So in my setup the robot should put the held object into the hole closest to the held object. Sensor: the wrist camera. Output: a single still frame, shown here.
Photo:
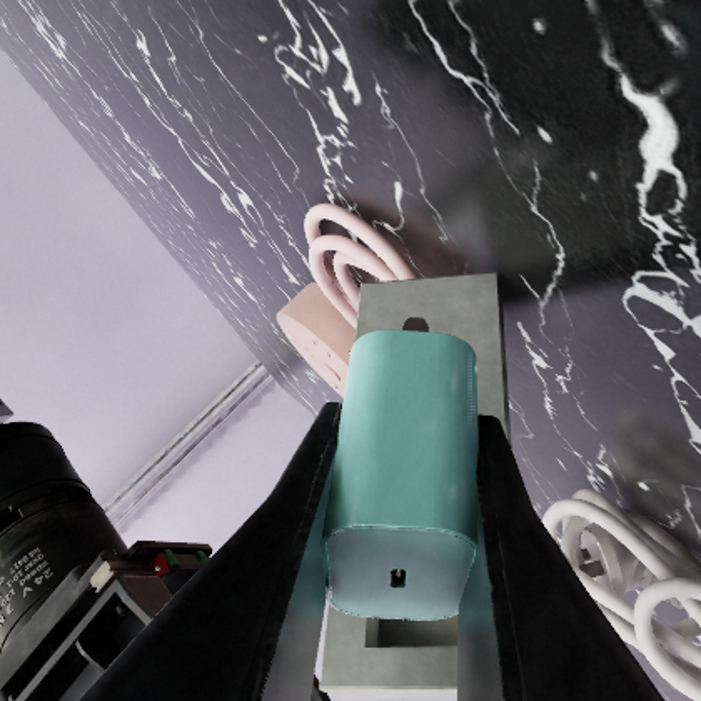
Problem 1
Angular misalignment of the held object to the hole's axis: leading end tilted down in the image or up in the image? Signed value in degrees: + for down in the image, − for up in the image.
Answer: 8

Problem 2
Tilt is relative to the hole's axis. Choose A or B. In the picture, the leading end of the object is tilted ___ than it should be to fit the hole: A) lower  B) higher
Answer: A

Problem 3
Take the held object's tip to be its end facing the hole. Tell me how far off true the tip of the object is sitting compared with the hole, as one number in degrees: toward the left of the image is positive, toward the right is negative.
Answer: 13°

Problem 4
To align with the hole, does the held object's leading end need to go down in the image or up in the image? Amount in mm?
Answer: 0.0 mm

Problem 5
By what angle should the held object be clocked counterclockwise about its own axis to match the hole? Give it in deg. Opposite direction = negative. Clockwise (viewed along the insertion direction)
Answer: 1
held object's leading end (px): (401,519)
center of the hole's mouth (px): (423,553)
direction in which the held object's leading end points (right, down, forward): [-0.08, 0.74, 0.67]
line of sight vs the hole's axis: 17°
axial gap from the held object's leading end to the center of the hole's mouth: 28.9 mm
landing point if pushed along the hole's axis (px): (423,552)
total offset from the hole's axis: 0.0 mm
